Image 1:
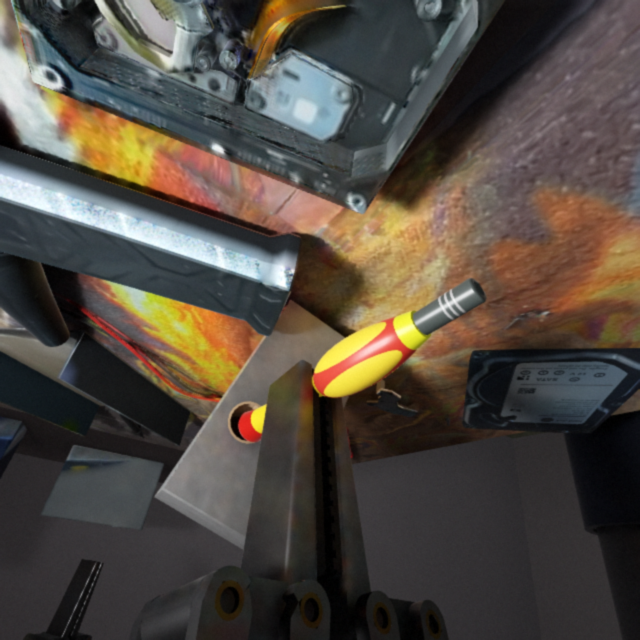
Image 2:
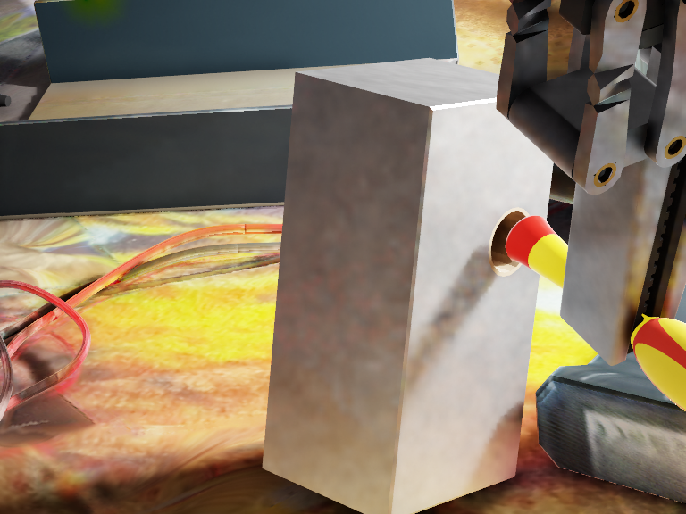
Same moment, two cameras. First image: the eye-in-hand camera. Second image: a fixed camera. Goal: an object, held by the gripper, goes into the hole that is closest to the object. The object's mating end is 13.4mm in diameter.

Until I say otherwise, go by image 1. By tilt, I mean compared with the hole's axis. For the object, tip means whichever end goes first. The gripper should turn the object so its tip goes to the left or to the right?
So the tip goes to the right.

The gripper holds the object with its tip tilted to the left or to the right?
The tip is tilted to the left.

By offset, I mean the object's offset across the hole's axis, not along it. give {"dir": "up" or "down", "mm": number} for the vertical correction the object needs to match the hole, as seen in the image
{"dir": "up", "mm": 3.5}

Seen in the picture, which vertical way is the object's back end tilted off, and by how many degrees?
Up, 8.3°
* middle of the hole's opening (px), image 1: (248, 421)
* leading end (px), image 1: (250, 427)
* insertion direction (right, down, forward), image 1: [-0.42, 0.44, 0.80]
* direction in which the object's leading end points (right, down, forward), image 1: [-0.64, 0.49, 0.59]
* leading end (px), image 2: (522, 235)
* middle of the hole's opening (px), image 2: (510, 242)
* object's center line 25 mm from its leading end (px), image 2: (585, 284)
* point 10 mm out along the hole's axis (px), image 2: (541, 251)
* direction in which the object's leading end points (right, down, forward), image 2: [-0.56, -0.50, 0.66]
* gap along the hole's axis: 4.5 mm
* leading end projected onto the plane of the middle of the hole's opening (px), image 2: (508, 230)
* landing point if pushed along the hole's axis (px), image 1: (247, 429)

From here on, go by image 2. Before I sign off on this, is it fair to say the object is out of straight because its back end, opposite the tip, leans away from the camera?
No

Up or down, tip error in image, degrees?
Up 17.0°

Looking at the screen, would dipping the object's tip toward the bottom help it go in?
Yes
